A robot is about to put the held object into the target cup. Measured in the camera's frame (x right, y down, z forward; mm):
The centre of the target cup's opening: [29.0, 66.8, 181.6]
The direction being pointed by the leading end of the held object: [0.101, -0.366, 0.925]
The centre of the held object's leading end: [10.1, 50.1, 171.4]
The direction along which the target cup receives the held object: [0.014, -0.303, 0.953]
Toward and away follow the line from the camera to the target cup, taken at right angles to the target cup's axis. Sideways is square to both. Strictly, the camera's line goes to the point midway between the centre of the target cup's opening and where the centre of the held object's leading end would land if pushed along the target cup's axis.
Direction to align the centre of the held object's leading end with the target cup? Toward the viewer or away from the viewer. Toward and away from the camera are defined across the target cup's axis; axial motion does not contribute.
away

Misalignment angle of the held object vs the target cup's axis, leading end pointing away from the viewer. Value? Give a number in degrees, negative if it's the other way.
-3

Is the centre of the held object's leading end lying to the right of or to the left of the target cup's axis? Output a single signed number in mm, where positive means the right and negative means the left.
-15.6

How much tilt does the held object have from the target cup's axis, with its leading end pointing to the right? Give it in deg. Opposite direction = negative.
6
